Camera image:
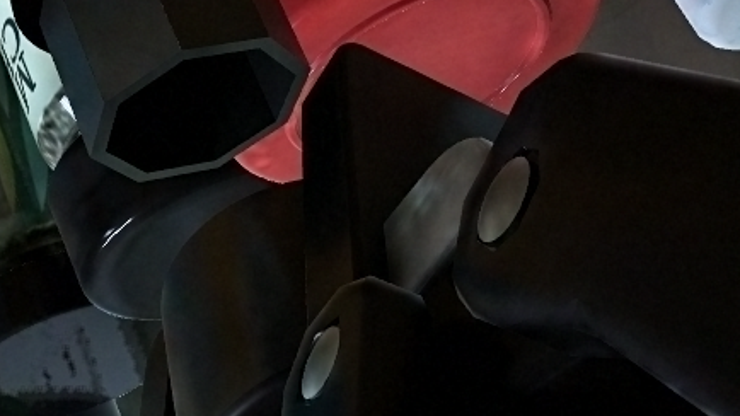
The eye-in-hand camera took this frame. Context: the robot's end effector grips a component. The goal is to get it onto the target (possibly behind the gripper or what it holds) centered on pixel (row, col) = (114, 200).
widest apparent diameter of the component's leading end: 299 px
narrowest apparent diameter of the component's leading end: 210 px
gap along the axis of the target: 19.6 mm
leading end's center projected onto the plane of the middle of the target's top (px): [230, 112]
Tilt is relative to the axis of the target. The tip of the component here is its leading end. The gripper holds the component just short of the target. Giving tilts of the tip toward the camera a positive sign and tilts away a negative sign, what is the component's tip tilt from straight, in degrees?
-22°
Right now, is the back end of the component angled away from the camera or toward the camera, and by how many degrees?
Toward the camera, 22 degrees
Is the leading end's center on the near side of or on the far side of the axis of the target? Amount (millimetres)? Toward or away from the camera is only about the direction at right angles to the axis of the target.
far side, 1.9 mm
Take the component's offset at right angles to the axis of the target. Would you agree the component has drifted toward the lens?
No
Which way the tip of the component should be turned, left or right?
It should be turned to the left.
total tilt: 23°
